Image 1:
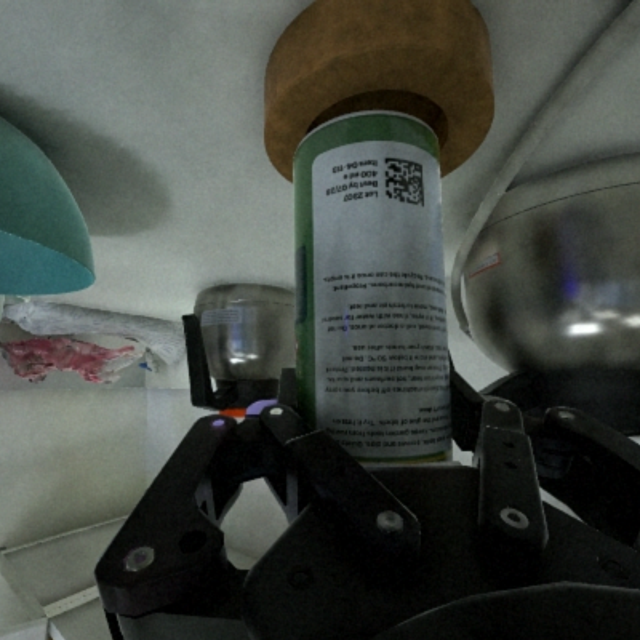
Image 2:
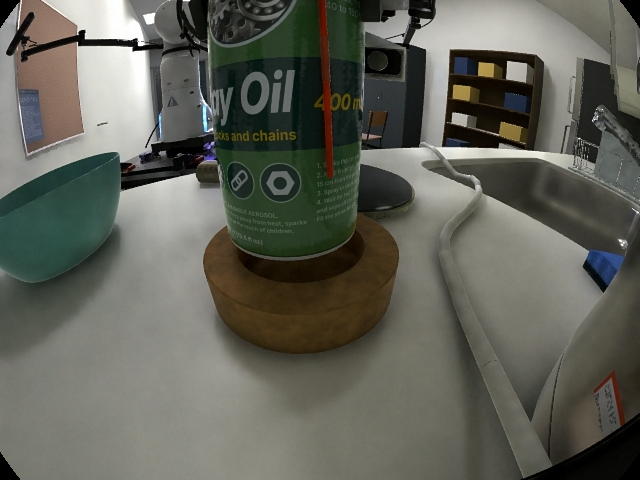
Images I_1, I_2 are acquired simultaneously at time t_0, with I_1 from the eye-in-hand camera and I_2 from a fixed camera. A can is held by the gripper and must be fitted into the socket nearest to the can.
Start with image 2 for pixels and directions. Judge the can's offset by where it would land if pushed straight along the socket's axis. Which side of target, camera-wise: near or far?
Far.
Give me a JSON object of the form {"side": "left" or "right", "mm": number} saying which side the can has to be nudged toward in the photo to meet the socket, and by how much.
{"side": "right", "mm": 3.9}
